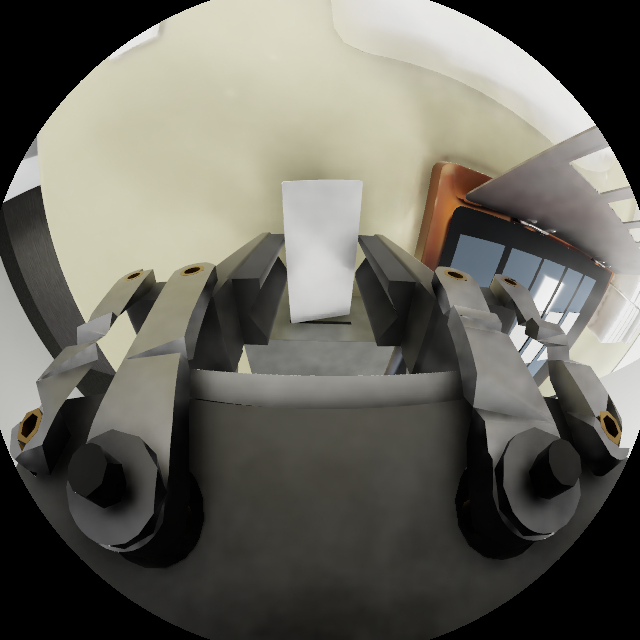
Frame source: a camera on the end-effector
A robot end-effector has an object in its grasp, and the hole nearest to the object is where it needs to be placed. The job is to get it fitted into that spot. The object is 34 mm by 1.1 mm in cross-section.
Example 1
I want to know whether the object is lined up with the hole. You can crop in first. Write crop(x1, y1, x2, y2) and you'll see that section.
crop(220, 150, 420, 350)
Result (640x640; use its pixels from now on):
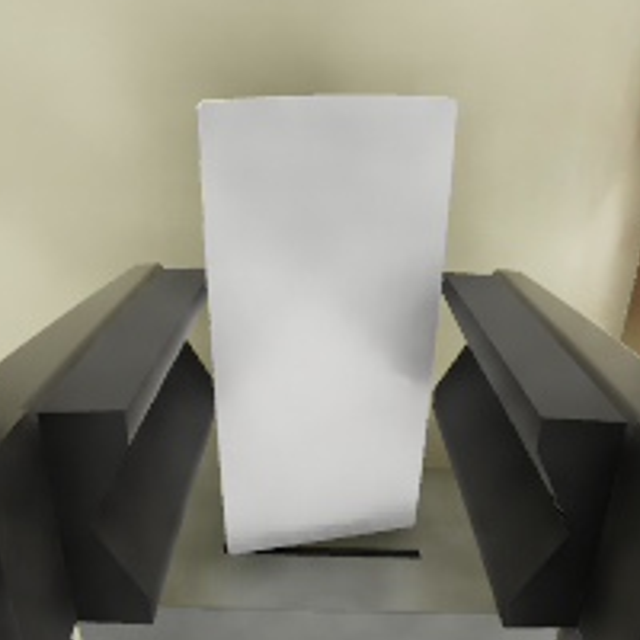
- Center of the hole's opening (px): (321,551)
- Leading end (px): (323,538)
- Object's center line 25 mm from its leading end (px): (325,417)
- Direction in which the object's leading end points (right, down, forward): [-0.01, 0.75, 0.66]
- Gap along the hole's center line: 1.9 mm
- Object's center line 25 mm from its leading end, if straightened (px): (330,414)
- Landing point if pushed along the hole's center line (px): (322,546)
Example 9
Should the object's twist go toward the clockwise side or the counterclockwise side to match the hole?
clockwise
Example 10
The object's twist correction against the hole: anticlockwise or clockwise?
The twist correction is clockwise.
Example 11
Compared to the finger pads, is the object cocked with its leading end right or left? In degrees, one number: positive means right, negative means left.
+0.1
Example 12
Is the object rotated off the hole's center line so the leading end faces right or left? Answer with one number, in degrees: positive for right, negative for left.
+1.5
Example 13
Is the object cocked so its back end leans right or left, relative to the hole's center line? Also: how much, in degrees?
Left, 1.5°
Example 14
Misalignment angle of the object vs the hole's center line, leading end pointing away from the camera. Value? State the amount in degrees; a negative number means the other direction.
+2.3
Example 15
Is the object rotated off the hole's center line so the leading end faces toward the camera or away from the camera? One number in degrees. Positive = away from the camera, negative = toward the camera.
+2.3
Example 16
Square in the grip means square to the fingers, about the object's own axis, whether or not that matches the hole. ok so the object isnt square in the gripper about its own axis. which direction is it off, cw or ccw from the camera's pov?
ccw
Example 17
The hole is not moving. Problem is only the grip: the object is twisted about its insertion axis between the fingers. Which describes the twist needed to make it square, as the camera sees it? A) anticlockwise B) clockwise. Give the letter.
B
